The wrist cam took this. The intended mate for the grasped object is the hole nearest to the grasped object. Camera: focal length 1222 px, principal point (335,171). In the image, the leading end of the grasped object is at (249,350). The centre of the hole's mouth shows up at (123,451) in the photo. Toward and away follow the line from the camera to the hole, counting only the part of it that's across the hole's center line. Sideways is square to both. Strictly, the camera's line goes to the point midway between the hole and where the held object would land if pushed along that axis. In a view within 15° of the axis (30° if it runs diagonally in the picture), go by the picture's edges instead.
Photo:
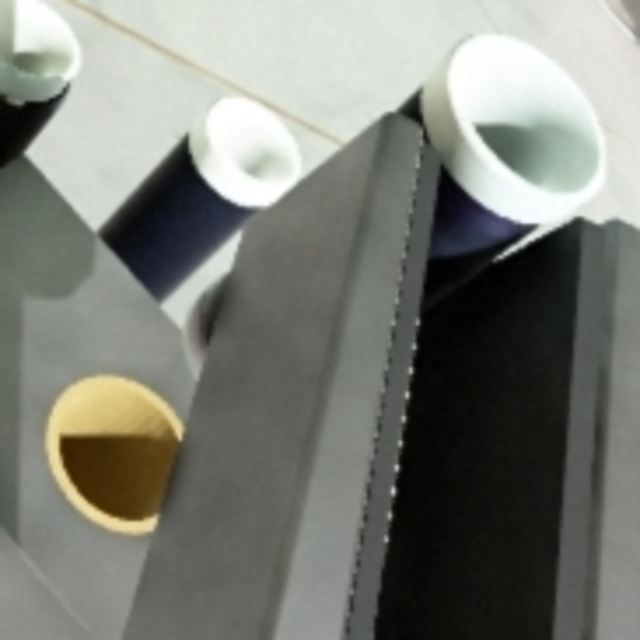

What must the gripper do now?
Tilt the grasped object's back end 9° away from the camera, pivoting on its leading end. Shift the grasped object 1.7 mm towards the camera. Then guide it straight in.

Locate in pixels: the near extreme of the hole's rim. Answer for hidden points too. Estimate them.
(75,490)

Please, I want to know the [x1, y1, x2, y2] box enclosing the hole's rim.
[58, 386, 184, 520]

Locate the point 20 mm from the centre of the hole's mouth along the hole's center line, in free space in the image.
(199,389)

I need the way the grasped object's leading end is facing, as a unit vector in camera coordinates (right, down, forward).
[-0.52, 0.50, 0.70]

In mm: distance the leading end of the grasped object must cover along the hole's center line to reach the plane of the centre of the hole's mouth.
29.9 mm

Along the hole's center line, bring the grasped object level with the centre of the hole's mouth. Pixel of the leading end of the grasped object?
(131,446)

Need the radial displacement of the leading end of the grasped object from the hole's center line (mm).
1.7 mm
